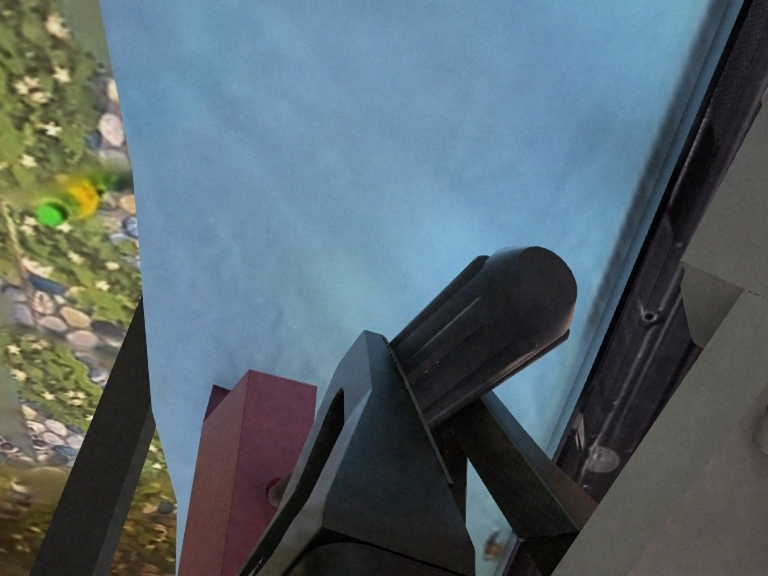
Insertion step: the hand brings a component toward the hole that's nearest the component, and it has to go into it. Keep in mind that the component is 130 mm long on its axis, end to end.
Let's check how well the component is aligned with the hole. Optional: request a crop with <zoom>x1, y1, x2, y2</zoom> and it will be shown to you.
<zoom>220, 440, 320, 540</zoom>
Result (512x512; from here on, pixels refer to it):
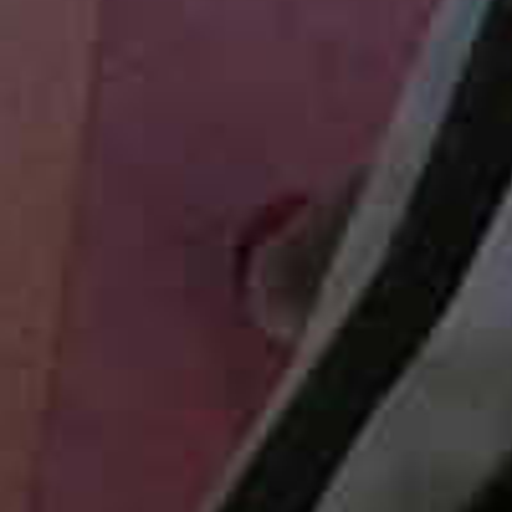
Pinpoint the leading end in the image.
(291, 296)
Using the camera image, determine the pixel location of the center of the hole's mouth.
(308, 266)
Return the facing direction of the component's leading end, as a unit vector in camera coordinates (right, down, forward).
[-0.45, 0.48, 0.75]
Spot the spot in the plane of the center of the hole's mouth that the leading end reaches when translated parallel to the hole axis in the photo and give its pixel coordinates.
(279, 305)
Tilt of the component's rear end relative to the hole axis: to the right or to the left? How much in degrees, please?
left, 0.6°
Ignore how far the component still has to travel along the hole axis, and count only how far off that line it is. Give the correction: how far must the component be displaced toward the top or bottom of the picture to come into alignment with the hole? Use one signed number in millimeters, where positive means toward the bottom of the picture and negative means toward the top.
-2.5 mm
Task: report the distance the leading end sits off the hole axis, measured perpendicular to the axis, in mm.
2.9 mm
